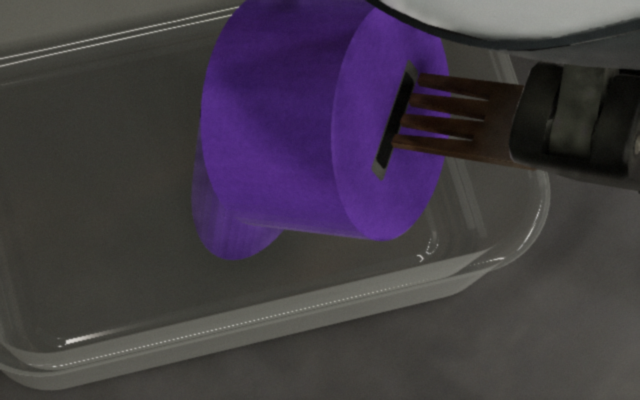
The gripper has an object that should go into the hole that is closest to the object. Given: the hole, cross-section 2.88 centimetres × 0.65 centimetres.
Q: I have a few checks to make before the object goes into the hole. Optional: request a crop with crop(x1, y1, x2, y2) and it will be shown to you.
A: crop(350, 0, 550, 200)
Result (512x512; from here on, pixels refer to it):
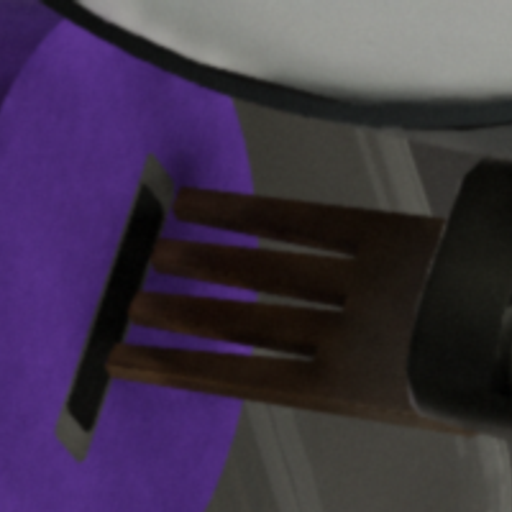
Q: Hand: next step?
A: Tilt the object's tail end 3° toward the top of the picture and 3° toward the viewer, pivoting on its leading end. Roll it 7° anticlockwise, as seen from its tail end. Shift the object 3.2 mm toward the bottom of the picture and 2.5 mm away from the viewer. Then push it straight in.
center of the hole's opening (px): [116, 307]
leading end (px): [144, 280]
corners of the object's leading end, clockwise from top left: [180, 183], [187, 200], [108, 379], [100, 363]
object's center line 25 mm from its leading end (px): [353, 311]
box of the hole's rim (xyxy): [65, 180, 165, 436]
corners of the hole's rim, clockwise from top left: [143, 180], [165, 209], [89, 436], [65, 408]
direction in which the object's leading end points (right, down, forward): [-0.88, -0.15, 0.46]
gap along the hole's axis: 4.5 mm
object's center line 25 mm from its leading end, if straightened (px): [349, 297]
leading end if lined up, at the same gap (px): [152, 311]
